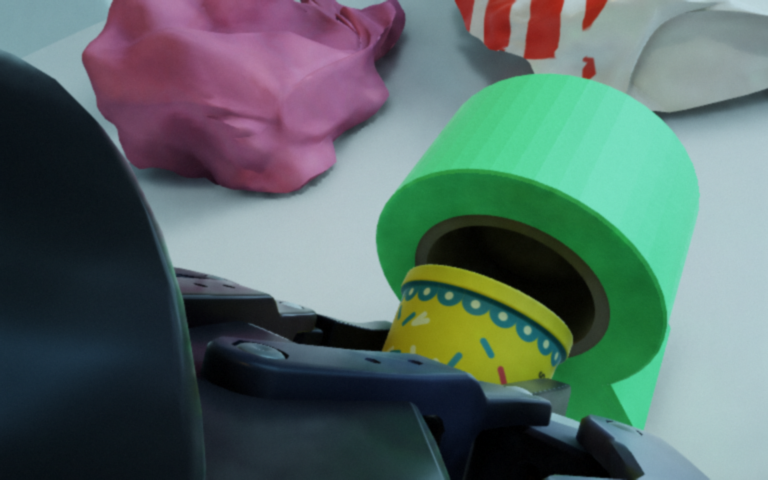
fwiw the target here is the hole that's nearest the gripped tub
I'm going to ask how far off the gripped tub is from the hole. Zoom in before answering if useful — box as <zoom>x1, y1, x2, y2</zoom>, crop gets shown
<zoom>340, 130, 660, 450</zoom>
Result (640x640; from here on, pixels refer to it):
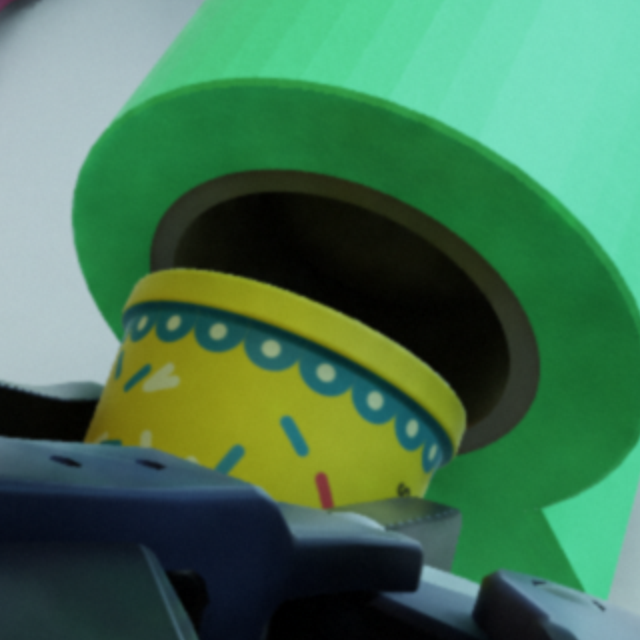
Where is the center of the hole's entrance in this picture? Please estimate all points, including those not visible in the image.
(330, 325)
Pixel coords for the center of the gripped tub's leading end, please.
(293, 358)
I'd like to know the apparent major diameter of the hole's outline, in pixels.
357
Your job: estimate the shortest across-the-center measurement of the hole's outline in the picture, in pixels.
218
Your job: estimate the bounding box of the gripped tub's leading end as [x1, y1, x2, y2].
[135, 267, 466, 440]
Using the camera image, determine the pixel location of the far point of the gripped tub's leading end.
(268, 400)
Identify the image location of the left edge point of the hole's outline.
(175, 245)
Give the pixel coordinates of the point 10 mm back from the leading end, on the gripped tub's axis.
(265, 425)
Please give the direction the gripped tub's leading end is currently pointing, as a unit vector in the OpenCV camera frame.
[0.43, -0.84, 0.34]
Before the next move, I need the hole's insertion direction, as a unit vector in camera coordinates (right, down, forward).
[0.47, -0.65, 0.60]
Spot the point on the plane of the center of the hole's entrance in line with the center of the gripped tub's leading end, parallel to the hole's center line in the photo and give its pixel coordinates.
(316, 313)
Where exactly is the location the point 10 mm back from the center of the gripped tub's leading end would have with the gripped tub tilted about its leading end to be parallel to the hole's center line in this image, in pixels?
(264, 414)
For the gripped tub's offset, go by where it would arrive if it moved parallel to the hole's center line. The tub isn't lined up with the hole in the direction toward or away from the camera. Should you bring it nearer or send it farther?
Farther
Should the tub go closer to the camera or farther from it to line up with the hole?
Farther
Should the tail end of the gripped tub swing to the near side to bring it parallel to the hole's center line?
yes
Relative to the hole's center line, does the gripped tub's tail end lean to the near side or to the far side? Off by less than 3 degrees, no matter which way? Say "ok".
far side
